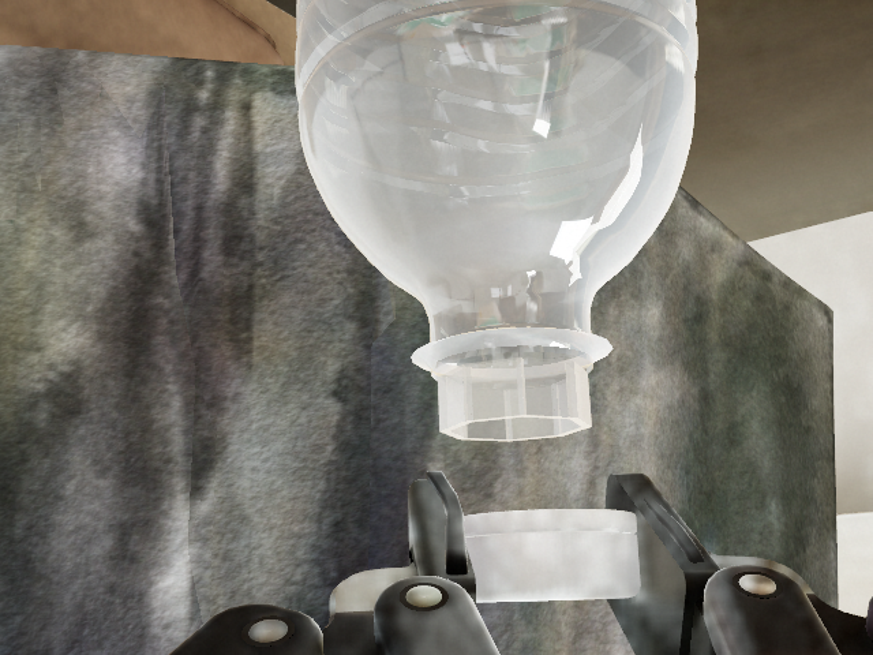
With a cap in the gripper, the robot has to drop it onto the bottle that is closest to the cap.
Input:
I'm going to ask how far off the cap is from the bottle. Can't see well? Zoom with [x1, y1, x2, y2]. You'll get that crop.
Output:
[370, 285, 740, 655]
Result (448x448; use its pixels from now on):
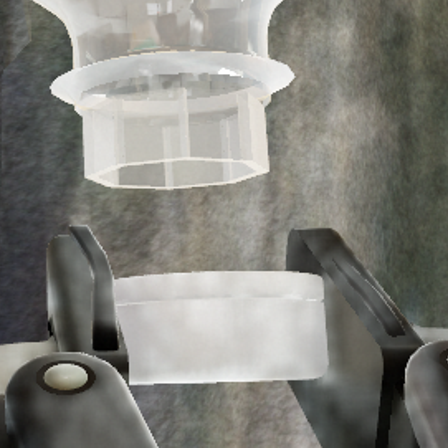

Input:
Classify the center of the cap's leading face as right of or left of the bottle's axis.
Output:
Right

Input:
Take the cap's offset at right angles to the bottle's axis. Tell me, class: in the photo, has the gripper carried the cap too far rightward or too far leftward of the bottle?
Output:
It has carried it too far rightward.

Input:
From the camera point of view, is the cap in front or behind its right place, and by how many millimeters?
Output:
Behind, 3.6 mm

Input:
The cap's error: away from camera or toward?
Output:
Away from the camera.

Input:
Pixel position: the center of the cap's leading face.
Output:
(207, 281)

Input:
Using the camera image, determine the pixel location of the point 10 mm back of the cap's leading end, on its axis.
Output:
(212, 363)

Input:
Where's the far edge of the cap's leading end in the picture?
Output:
(207, 290)

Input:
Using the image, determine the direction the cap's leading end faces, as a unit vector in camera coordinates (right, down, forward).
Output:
[-0.03, -0.96, 0.27]

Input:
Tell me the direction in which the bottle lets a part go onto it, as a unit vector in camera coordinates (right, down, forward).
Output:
[-0.04, -0.96, 0.27]

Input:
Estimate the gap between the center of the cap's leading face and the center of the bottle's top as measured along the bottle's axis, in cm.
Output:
1.32

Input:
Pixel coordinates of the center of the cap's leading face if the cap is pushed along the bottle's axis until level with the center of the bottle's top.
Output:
(201, 178)

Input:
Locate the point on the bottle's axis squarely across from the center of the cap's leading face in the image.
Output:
(184, 280)

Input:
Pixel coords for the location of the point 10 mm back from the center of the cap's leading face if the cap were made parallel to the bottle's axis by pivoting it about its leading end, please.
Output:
(212, 363)
